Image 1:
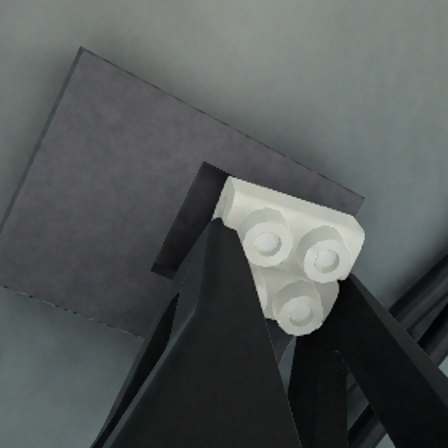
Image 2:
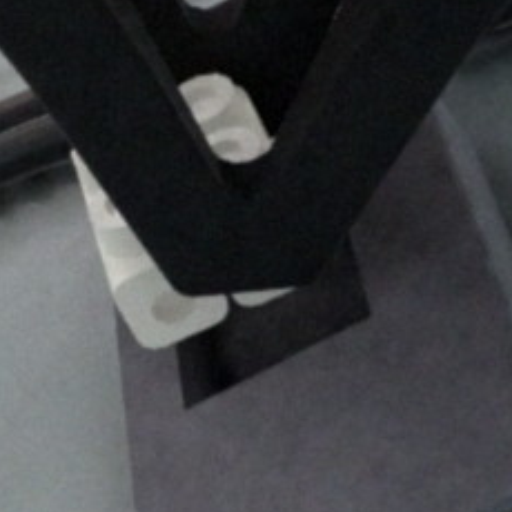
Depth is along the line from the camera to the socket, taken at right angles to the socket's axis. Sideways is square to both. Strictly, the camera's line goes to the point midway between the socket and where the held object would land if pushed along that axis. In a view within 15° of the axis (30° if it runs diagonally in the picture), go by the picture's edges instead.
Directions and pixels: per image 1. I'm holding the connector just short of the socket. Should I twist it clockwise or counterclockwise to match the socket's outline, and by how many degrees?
Clockwise, 8.3 degrees.
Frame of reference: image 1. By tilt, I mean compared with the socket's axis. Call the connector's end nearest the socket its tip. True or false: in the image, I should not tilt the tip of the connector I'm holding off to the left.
False
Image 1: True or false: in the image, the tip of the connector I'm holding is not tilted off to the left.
True
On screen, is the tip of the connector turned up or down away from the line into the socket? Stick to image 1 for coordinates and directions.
up
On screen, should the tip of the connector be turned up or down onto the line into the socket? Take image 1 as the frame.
down
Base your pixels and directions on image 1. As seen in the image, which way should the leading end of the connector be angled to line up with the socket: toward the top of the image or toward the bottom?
bottom
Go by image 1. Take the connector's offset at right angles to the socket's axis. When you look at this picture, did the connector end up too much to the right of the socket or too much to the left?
right
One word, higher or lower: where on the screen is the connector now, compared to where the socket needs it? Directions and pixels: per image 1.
higher
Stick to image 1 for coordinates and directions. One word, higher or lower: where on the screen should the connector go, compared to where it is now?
lower
